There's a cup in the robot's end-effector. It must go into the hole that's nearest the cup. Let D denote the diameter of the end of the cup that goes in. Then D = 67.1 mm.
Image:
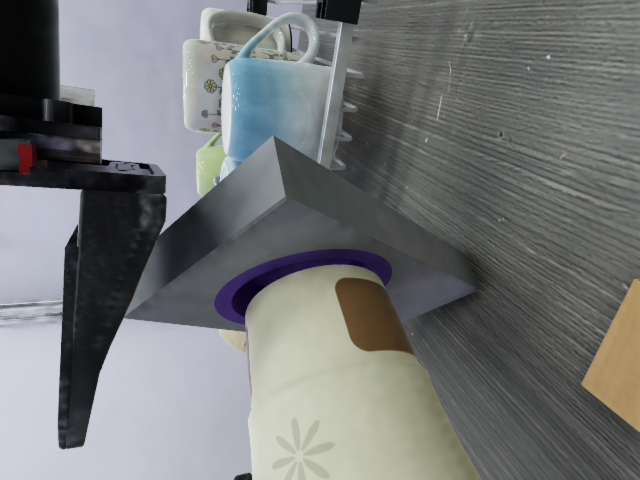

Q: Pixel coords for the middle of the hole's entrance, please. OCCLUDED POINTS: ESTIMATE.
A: [305, 294]
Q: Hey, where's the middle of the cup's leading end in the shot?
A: [315, 301]
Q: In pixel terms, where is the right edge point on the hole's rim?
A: [376, 278]
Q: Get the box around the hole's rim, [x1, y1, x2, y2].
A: [231, 258, 376, 321]
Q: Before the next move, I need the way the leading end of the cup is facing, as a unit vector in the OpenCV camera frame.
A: [-0.21, -0.77, 0.60]
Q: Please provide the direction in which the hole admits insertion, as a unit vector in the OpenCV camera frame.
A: [-0.20, -0.85, 0.49]
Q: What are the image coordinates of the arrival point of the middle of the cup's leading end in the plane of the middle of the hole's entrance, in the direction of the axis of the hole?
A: [312, 286]
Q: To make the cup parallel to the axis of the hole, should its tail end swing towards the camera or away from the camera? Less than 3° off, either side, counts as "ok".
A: away
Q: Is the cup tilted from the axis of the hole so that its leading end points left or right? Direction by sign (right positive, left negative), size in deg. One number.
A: -1
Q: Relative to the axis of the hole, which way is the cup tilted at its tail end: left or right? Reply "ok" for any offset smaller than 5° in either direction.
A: ok
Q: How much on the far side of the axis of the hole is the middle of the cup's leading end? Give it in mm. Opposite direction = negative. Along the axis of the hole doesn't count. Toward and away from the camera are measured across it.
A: -7
